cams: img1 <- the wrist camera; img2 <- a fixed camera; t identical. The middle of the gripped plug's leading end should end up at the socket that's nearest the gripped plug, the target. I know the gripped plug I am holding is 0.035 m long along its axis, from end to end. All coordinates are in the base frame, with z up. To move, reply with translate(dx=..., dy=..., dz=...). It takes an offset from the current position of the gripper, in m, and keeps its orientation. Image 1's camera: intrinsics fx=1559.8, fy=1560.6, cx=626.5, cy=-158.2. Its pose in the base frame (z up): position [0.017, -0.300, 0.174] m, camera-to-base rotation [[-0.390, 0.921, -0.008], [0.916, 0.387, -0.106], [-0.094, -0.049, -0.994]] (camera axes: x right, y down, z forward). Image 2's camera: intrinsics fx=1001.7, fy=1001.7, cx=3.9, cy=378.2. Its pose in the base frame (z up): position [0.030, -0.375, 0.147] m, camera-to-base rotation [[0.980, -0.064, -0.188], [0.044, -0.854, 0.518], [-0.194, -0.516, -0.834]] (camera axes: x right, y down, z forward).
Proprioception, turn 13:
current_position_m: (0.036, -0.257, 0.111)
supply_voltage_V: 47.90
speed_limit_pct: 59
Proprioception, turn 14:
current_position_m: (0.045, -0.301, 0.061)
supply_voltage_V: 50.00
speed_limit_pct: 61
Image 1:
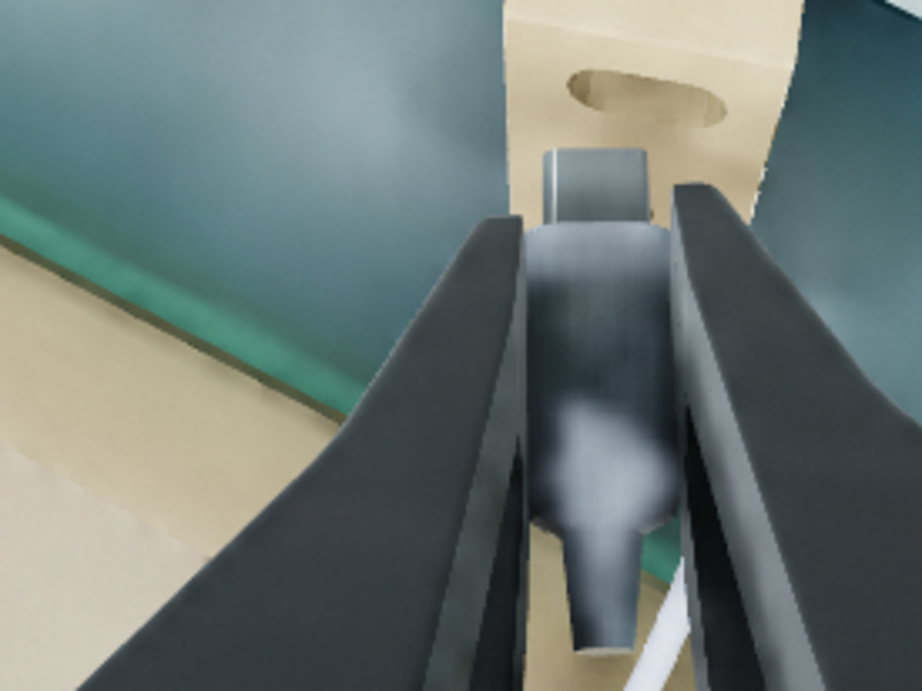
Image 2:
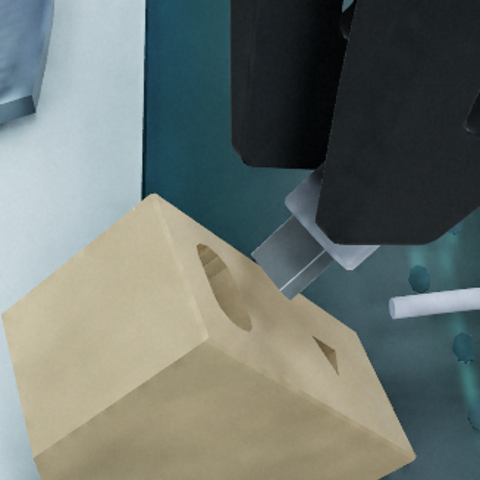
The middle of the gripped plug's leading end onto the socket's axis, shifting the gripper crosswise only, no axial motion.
translate(dx=0.000, dy=0.003, dz=-0.001)
